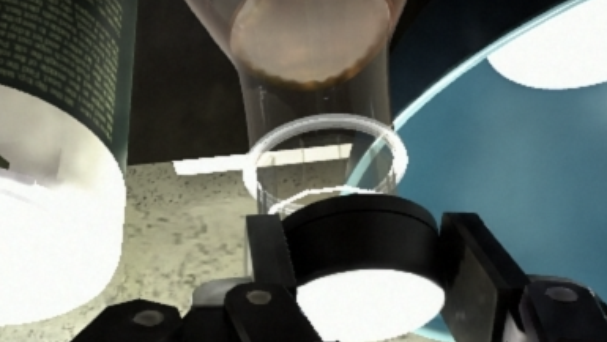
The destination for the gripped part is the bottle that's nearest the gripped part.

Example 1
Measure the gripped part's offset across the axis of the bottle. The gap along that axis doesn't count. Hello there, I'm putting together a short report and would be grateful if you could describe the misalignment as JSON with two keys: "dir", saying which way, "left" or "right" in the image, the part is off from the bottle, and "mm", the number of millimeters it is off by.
{"dir": "right", "mm": 4.6}

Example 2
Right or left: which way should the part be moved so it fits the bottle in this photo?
left

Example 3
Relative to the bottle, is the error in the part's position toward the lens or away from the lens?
Away from the lens

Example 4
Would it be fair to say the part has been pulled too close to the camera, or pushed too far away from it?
pushed

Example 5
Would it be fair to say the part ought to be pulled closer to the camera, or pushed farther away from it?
pulled
